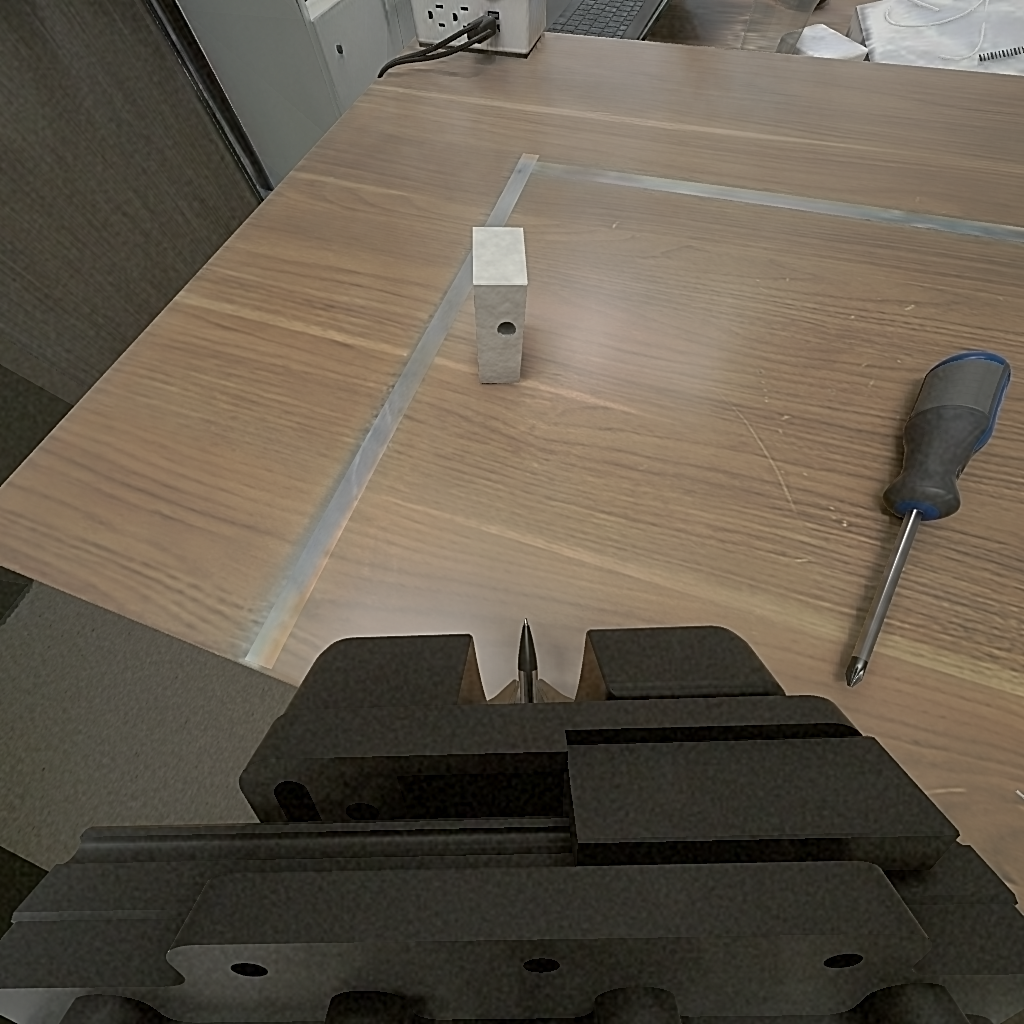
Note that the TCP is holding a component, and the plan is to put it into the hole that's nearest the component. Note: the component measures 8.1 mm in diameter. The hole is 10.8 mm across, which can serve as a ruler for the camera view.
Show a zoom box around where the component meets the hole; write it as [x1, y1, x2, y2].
[180, 250, 810, 880]
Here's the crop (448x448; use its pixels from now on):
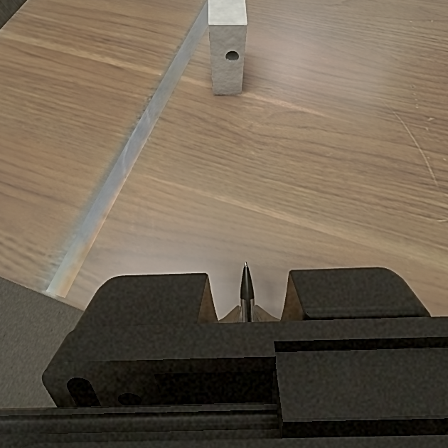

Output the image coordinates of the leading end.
(245, 261)

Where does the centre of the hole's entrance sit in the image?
(232, 56)

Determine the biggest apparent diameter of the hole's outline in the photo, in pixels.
13 px

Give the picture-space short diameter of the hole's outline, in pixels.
11 px

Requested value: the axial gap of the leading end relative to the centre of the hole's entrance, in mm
161.1 mm

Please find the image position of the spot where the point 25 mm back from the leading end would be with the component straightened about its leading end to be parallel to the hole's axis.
(248, 309)

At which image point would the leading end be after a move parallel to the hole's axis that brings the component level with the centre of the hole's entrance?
(234, 53)

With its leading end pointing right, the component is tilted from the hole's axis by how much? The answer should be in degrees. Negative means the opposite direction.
1

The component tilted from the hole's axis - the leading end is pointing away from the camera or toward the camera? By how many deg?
toward, 16°

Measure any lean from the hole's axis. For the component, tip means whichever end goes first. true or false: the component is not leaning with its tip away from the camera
true
